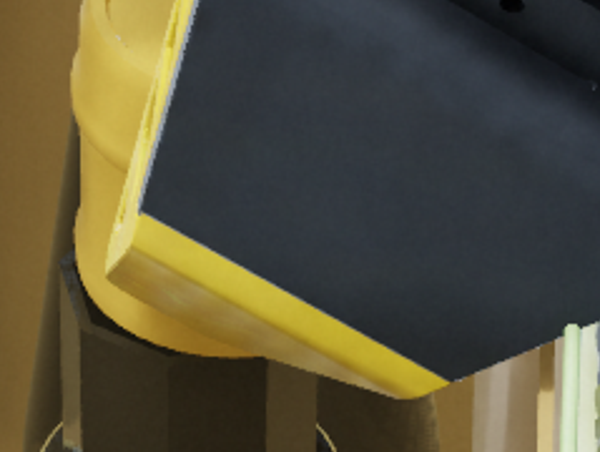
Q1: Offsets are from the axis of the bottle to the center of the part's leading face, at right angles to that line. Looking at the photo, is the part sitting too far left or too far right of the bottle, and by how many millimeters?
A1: Too far right, 4.6 mm
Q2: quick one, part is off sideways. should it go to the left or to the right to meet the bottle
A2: to the left
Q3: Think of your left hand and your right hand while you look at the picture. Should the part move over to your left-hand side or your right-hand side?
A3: It should move over to the left-hand side.
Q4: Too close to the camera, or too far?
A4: Too far.
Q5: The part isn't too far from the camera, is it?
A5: Yes, it is.
